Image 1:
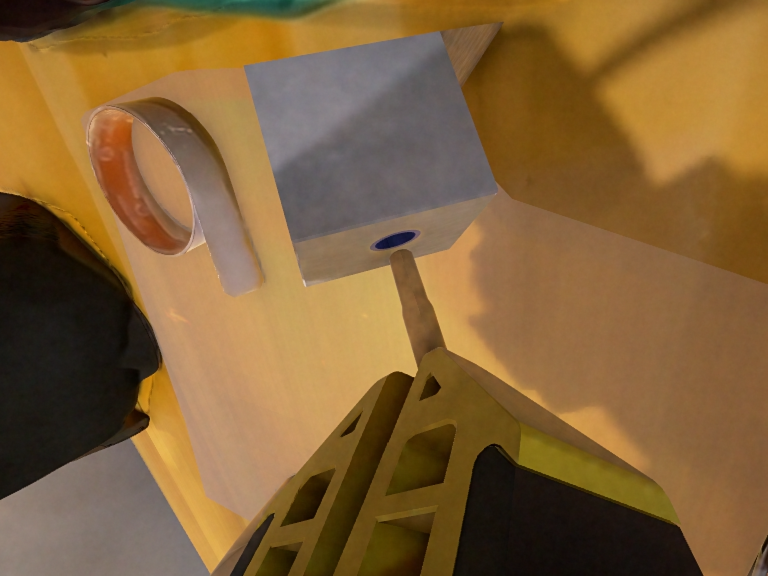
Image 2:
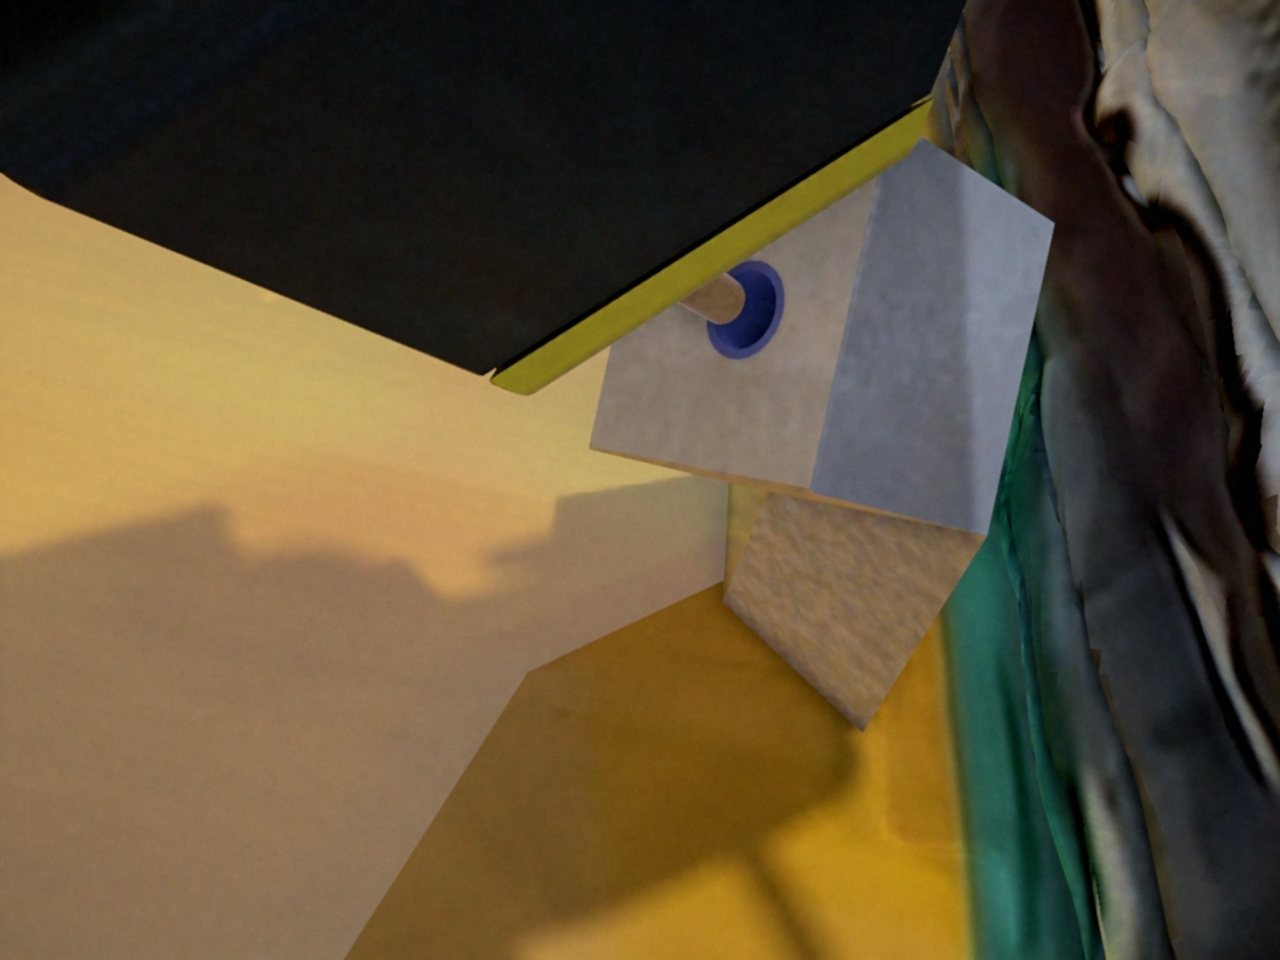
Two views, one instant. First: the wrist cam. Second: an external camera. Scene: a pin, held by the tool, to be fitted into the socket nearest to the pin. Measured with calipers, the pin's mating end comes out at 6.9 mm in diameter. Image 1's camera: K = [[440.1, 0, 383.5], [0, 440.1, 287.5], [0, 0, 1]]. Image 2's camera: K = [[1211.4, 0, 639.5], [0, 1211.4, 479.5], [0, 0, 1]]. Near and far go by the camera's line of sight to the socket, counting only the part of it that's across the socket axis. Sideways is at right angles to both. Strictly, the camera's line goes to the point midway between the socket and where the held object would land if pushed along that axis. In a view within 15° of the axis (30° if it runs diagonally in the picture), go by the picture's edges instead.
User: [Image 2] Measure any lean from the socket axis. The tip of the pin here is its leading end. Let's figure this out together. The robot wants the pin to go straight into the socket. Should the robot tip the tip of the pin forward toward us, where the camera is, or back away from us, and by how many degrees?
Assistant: Forward toward us, 12 degrees.
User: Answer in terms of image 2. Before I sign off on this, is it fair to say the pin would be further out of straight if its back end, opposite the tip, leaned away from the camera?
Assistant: No
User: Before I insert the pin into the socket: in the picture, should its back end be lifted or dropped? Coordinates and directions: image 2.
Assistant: Dropped
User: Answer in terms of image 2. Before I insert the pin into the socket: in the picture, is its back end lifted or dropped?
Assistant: Lifted
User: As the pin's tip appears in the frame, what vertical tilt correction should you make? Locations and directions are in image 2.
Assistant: Tip tilted up
